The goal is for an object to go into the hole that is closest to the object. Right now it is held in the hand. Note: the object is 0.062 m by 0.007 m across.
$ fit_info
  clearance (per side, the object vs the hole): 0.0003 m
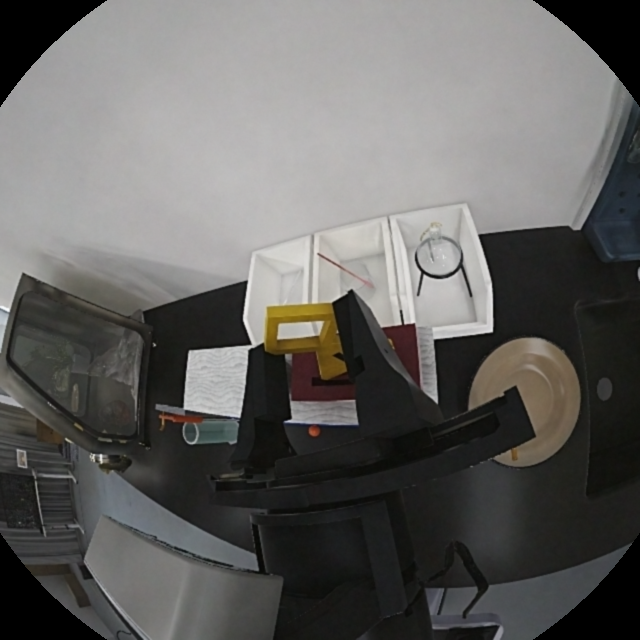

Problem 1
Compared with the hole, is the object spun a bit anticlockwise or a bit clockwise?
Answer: anticlockwise
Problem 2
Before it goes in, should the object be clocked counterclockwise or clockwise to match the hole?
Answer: clockwise
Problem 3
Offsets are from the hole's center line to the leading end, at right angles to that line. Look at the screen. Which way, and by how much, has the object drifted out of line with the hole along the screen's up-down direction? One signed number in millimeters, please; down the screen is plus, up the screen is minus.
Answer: -15.8 mm
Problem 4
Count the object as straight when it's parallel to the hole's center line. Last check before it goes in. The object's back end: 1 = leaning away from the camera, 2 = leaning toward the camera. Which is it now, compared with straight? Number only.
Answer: 1
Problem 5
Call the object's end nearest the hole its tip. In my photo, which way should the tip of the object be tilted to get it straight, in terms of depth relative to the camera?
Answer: Away from the camera
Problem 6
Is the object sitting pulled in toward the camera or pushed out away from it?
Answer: Pulled in toward the camera, 4.3 mm.
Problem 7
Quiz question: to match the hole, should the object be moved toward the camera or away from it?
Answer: Away from it
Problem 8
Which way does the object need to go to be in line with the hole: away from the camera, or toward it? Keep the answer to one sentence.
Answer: It needs to go away from the camera.
